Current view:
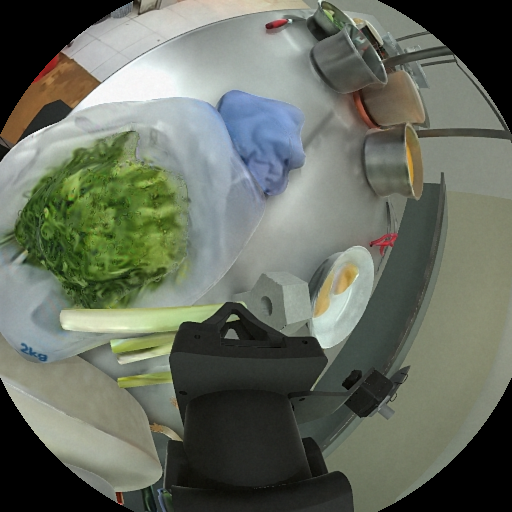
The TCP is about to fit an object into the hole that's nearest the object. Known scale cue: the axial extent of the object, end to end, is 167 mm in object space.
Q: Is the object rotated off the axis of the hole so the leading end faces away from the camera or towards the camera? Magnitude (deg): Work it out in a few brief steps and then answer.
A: If it were straight, the object would be seen about 63° from end-on
It's seen about 65° from end-on
Its tail end leans 65 - 63 = 2° away from the camera, so its leading end points towards the camera
So: 2 degrees towards
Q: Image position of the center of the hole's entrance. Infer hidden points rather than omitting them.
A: (266, 306)
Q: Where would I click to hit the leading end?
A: (244, 309)
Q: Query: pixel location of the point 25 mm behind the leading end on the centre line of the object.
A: (219, 312)
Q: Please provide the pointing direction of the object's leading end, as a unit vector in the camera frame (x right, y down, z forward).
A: [0.87, 0.00, 0.49]
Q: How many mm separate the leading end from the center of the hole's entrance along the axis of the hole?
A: 25.6 mm
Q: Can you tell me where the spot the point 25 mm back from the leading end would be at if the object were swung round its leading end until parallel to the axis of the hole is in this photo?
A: (219, 312)
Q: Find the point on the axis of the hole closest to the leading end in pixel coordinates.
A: (243, 309)
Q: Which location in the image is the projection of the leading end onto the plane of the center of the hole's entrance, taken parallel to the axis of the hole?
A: (267, 306)
